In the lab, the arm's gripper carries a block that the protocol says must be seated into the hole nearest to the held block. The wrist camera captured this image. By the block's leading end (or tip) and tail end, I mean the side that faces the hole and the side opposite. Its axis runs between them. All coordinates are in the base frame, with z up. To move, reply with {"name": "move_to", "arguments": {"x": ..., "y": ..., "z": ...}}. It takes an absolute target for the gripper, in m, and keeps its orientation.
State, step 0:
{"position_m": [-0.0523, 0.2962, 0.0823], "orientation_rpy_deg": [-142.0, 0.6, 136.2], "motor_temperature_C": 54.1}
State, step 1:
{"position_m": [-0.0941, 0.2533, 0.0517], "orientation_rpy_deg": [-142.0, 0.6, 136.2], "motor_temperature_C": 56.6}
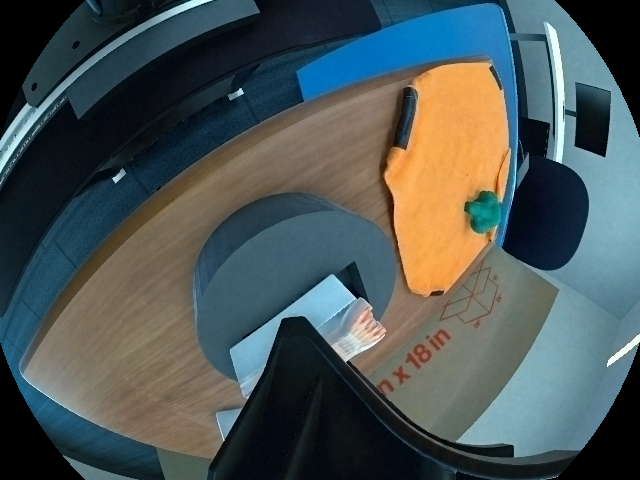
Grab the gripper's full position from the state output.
[-0.0941, 0.2533, 0.0517]
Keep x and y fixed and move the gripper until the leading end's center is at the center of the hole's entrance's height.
{"name": "move_to", "arguments": {"x": -0.0941, "y": 0.2533, "z": 0.0499}}
